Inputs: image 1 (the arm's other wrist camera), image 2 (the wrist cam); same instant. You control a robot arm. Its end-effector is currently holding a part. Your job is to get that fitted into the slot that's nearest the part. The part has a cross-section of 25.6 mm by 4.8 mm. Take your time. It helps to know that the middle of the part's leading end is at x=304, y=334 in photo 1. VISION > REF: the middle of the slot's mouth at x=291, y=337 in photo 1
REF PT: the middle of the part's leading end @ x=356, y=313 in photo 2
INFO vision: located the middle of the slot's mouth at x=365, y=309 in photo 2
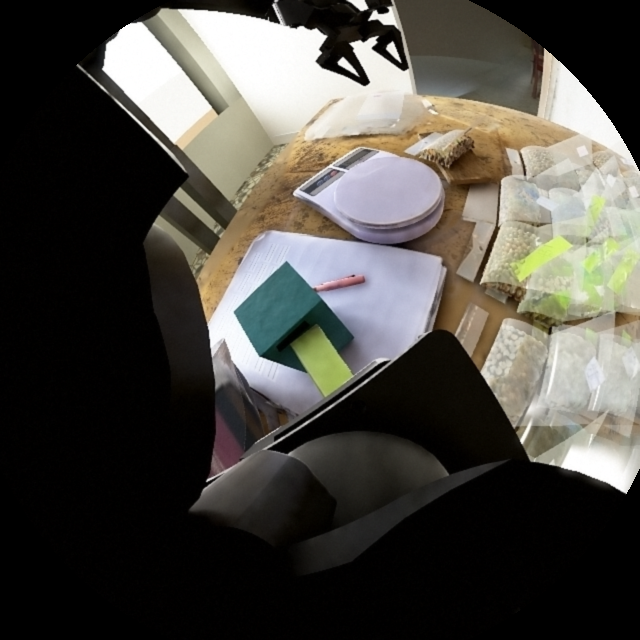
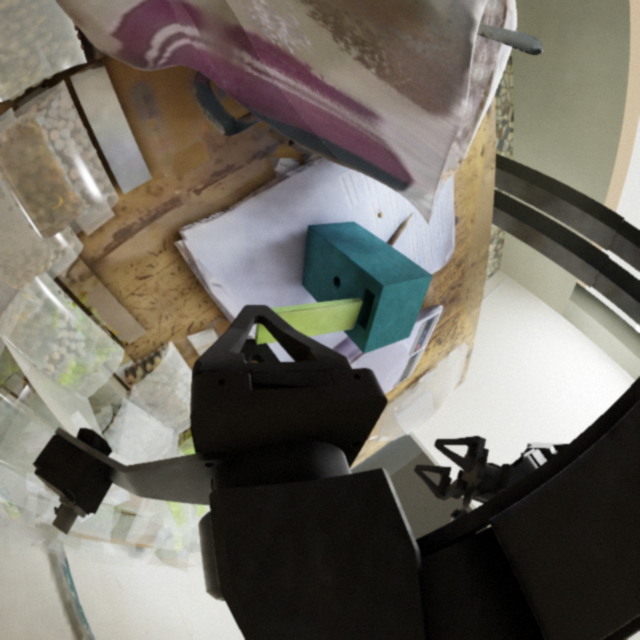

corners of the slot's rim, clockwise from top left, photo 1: x=273, y=349, x=304, y=320, x=310, y=325, x=280, y=352
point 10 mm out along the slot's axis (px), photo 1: x=299, y=346
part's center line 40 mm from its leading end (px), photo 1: x=333, y=378
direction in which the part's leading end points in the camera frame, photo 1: [-0.53, -0.74, 0.43]
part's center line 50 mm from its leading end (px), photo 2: x=294, y=322
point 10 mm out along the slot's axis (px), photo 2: x=354, y=312
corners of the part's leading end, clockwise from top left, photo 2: x=359, y=297, x=362, y=301, x=353, y=328, x=350, y=325
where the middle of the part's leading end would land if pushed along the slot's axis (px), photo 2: x=358, y=312
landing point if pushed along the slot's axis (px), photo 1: x=302, y=332
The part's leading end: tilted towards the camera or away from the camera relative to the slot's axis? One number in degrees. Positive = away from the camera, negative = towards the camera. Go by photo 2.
1
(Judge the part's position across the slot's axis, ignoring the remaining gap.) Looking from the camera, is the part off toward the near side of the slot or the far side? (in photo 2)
Far side
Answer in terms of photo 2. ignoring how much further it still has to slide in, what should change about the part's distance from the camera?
make it closer
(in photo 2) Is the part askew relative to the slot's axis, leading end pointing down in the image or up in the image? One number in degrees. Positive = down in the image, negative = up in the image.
5
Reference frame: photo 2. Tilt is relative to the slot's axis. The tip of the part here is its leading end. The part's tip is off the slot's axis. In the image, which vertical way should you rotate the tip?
Up
